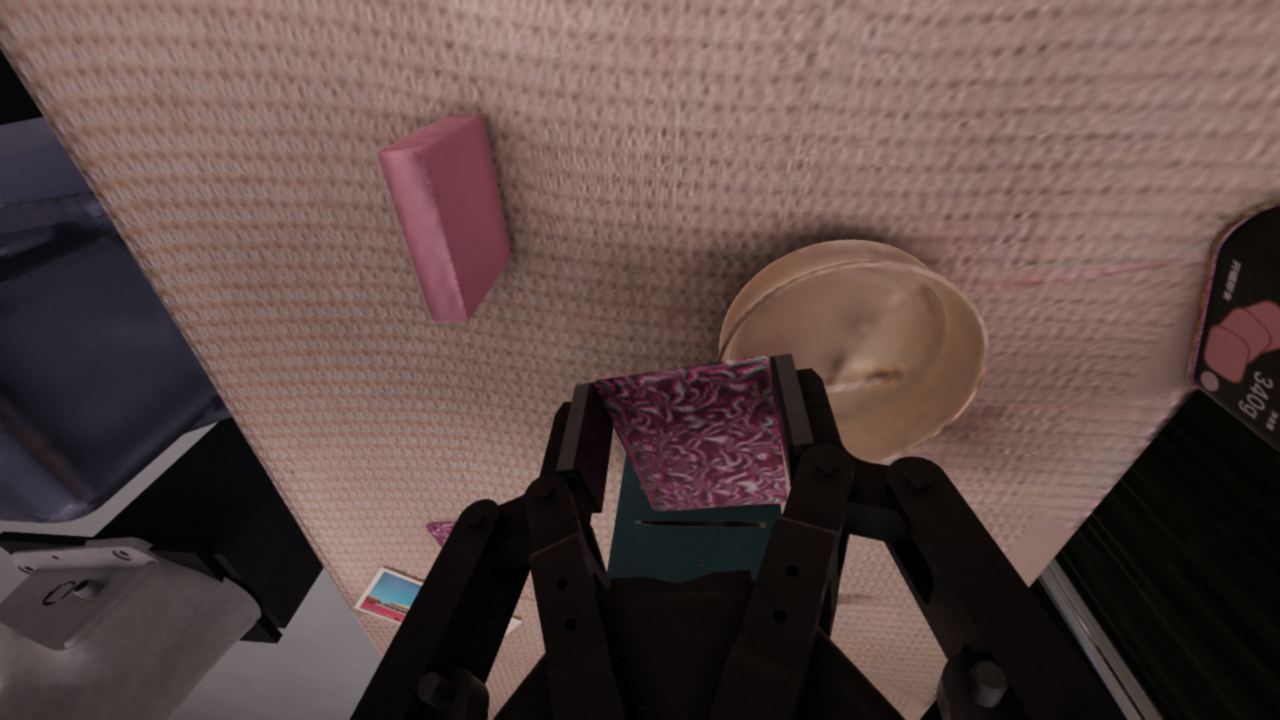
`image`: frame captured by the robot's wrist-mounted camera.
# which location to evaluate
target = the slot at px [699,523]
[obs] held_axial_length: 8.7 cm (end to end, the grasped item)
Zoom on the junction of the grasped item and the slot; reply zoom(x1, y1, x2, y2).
zoom(450, 190, 930, 670)
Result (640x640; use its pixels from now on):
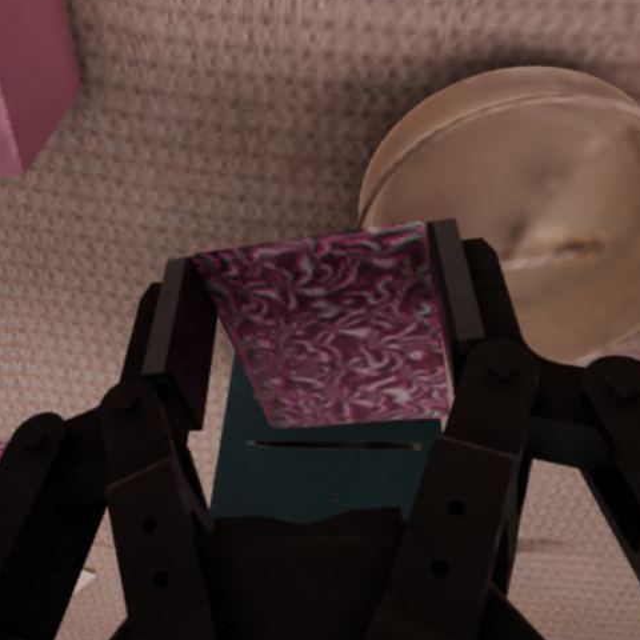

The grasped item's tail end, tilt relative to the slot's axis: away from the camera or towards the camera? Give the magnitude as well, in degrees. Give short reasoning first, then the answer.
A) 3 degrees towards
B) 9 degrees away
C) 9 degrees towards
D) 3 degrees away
If it were straight, the grasped item would be seen about 38° from end-on
It's seen about 29° from end-on
Its tail end leans 38 - 29 = 9° towards the camera, so its leading end points away from the camera
Answer: C

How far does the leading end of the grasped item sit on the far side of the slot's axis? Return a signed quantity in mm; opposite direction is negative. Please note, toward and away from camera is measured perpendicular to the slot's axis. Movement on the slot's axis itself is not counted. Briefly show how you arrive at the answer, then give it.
Leading end at (358, 422), slot at (332, 444)
Gap along the axis ≈ 39.0 mm
Pushed straight in, it lands at (359, 493)
Its miss has a component of 48.9 px towards the camera
Scale that way ≈ 2.39 px/mm
Offset = 48.9 / 2.39 = 20.5 mm
Answer: -20.5

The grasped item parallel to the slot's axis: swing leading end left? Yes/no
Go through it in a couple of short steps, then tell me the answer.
Leading end at (358, 422)
50 mm back along its center line: (331, 331)
If it were straight, that would be at (356, 307)
The difference has a component of 26.4 px left
At about 3.69 px/mm, that's 26.4 / 3.69 = 7.2 mm
Its tail end leans asin(7.2 / 50) = 8° that way, so its leading end points right
Answer: yes

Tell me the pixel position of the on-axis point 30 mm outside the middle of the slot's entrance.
(330, 391)

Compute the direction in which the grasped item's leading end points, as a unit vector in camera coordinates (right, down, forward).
[0.25, 0.69, 0.68]

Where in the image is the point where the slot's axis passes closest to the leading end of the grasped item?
(329, 374)

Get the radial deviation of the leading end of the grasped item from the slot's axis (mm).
22.5
